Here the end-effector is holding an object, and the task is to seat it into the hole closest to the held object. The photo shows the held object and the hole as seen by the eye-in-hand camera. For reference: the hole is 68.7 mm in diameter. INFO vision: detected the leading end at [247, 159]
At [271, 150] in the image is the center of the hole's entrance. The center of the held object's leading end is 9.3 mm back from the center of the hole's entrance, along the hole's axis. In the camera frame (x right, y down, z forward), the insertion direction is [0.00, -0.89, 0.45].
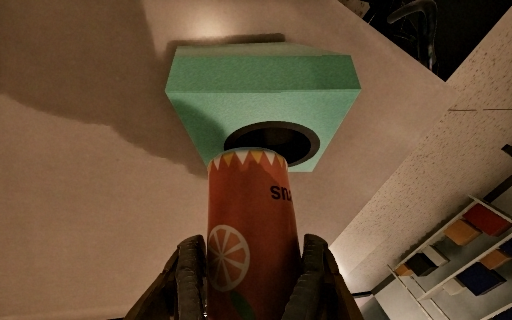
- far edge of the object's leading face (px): [248, 170]
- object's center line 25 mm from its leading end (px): [249, 187]
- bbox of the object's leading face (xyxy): [214, 145, 279, 170]
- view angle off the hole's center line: 61 degrees
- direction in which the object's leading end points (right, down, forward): [-0.08, -0.92, 0.38]
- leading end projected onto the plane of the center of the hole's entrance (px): [247, 150]
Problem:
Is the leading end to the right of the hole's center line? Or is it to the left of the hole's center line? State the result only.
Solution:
left
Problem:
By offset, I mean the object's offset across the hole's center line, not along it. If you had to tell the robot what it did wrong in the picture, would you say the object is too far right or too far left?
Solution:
I'd say it's too far left.
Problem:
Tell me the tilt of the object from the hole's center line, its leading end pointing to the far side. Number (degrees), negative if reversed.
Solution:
-5
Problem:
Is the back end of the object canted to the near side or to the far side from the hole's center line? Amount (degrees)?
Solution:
far side, 5 degrees
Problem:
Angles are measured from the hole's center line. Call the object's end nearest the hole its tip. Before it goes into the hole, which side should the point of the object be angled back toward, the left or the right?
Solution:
It should be angled back toward the right.
